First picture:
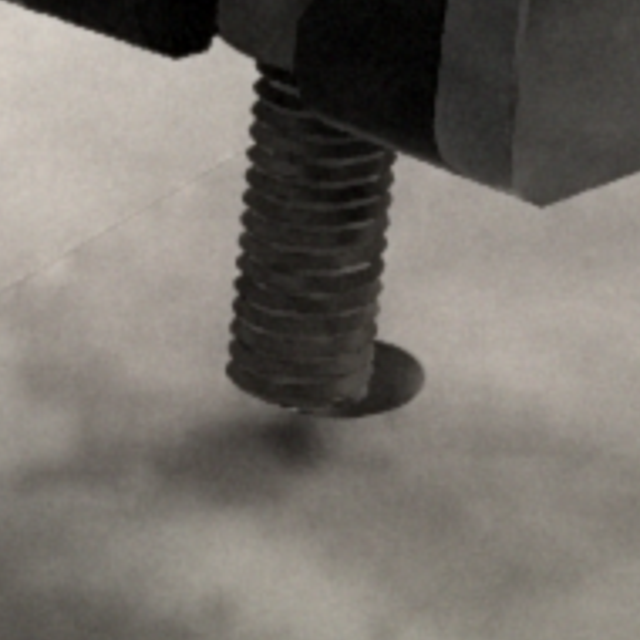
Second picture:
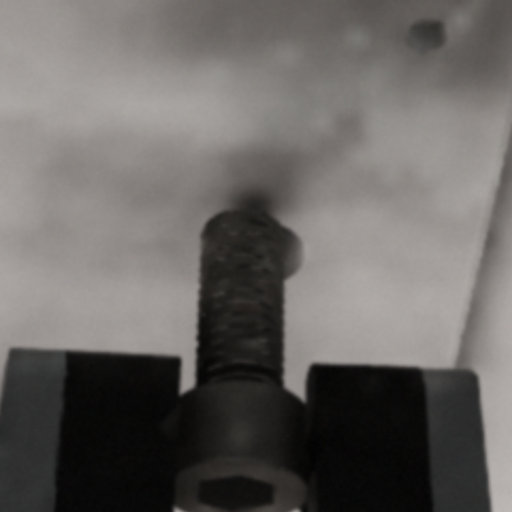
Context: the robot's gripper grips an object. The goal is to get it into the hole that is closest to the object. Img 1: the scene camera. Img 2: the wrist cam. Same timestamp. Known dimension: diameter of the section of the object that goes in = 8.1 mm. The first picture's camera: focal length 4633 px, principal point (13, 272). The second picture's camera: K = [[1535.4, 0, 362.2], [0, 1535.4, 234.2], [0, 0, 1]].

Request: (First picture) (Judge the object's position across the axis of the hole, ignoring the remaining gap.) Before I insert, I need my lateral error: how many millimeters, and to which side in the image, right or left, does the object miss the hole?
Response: 2.6 mm, left
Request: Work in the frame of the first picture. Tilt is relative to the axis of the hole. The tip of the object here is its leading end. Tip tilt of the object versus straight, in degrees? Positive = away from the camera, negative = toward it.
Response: -8°
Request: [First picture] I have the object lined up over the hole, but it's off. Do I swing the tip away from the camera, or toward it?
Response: Away from the camera.
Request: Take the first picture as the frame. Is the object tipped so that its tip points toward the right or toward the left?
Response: Its tip points toward the left.
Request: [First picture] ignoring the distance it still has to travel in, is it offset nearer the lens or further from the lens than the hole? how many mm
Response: nearer the lens, 6.7 mm
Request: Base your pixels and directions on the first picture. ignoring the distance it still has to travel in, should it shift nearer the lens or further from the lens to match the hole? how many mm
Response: further from the lens, 6.7 mm
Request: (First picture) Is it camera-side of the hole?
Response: Yes.
